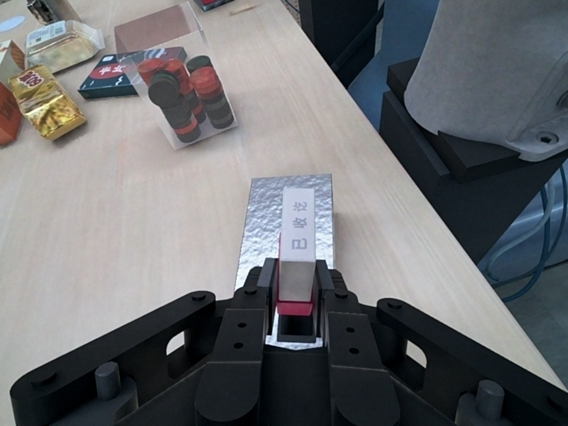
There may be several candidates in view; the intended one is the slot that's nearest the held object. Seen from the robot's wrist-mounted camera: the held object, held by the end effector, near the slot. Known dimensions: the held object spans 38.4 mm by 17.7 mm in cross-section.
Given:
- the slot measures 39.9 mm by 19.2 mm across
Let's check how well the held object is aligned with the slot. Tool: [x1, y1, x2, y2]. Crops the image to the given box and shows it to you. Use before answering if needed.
[200, 200, 380, 380]
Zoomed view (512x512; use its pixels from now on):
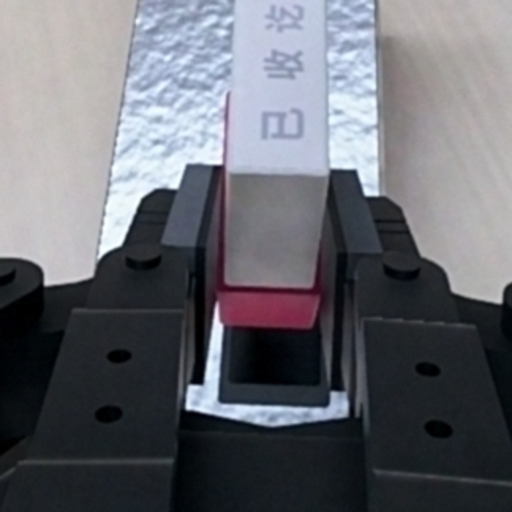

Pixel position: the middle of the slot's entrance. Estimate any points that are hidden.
(277, 288)

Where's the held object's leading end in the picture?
(267, 228)

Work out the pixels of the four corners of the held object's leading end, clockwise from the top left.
(227, 139), (311, 142), (312, 329), (218, 325)

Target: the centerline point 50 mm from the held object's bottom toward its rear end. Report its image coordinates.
(276, 112)

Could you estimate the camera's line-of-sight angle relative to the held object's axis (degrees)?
20.1 deg

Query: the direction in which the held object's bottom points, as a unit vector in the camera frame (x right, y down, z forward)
[0.00, 0.54, 0.84]

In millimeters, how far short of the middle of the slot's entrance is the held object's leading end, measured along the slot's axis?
21.7 mm

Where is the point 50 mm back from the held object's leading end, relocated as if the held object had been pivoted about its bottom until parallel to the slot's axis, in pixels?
(221, 107)

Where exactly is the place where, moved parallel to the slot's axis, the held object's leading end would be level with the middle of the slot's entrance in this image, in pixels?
(281, 265)

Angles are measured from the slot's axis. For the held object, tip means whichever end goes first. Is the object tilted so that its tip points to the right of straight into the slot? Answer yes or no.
no

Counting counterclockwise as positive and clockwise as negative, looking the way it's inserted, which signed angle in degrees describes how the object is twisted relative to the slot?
1.5°

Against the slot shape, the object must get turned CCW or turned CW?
CW

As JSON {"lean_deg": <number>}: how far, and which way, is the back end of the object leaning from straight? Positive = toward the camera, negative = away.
{"lean_deg": 4.7}

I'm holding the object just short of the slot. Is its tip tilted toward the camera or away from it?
Away from the camera.

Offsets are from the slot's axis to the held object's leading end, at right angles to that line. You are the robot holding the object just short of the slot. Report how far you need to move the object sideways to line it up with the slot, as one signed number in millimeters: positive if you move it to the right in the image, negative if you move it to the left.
-2.6 mm

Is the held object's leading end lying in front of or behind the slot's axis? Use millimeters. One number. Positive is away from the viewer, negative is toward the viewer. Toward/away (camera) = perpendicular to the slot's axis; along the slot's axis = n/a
+4.4
